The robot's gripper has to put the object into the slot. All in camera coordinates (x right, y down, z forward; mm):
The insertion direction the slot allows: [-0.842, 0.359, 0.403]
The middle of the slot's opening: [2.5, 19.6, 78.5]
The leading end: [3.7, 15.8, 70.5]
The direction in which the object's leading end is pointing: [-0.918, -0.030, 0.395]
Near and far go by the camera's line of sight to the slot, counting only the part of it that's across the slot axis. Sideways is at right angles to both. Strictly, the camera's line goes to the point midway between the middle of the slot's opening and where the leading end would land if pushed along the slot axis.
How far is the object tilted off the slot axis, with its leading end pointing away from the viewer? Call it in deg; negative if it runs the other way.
-5

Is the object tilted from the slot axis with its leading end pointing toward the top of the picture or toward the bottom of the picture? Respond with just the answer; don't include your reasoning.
up

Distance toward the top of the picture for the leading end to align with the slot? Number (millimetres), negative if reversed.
-1.4

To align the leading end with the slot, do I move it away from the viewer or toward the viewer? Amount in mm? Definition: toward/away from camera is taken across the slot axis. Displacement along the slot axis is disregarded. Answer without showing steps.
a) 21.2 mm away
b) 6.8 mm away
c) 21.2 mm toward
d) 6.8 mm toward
b
